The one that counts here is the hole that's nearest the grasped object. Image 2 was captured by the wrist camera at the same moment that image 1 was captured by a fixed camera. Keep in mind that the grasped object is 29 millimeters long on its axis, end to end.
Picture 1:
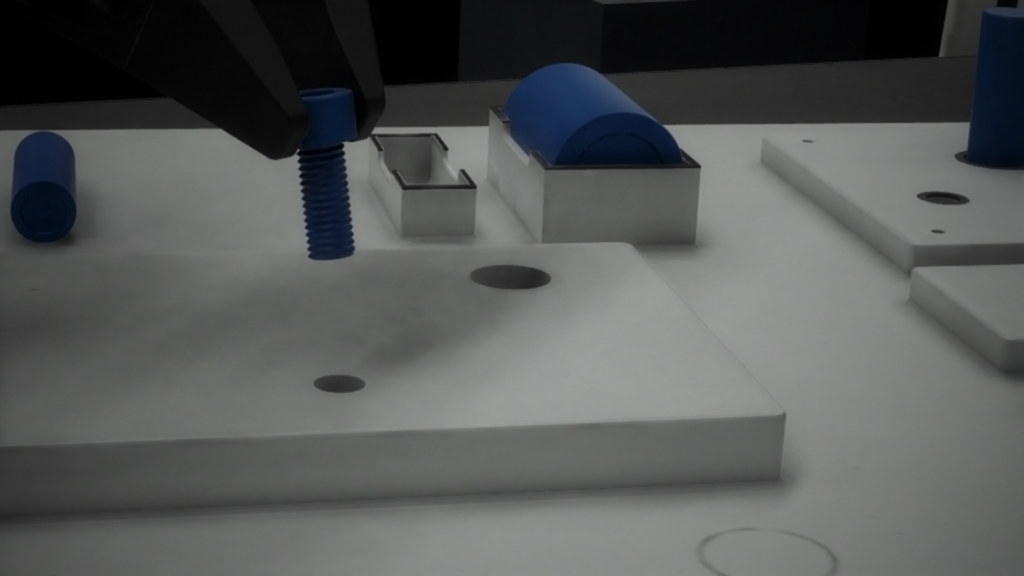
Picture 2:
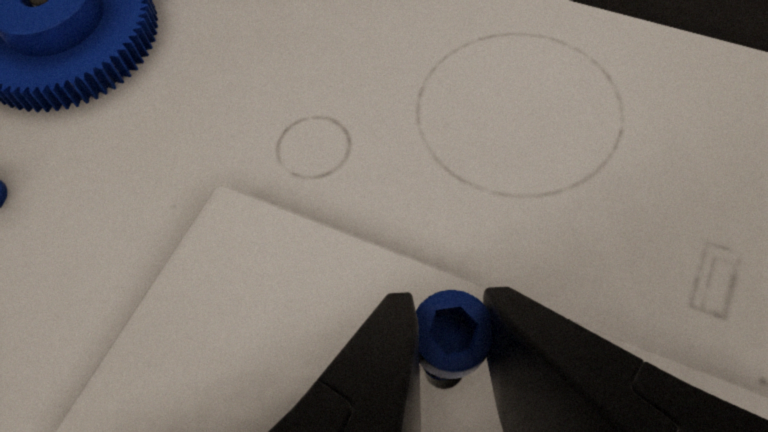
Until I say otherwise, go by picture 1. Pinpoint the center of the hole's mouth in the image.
(339, 383)

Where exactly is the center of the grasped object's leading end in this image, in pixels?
(331, 255)

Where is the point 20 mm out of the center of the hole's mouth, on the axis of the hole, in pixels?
(341, 274)

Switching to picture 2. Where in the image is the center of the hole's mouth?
(443, 368)

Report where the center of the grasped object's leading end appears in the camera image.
(441, 358)

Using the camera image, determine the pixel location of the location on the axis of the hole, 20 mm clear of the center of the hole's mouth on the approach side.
(443, 341)

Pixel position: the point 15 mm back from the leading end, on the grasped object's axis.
(447, 344)

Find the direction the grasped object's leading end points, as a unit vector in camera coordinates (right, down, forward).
[0.02, 0.36, 0.93]

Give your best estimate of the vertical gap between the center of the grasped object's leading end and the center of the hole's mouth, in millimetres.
22.2

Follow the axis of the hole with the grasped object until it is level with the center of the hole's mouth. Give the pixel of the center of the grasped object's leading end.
(441, 387)

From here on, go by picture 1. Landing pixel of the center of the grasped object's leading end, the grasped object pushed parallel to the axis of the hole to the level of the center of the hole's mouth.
(329, 375)

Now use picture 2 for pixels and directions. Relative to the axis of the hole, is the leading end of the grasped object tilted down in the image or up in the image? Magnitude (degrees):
8° up

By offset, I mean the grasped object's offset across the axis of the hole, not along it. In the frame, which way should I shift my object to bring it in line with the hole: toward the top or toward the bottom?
top

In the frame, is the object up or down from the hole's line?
It's down from the line in the frame.

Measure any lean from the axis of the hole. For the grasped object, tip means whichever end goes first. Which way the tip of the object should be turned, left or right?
It should be turned to the right.

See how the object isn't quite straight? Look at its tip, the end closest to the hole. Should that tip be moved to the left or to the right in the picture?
Right

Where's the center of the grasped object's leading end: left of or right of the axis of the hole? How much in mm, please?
0.6 mm left
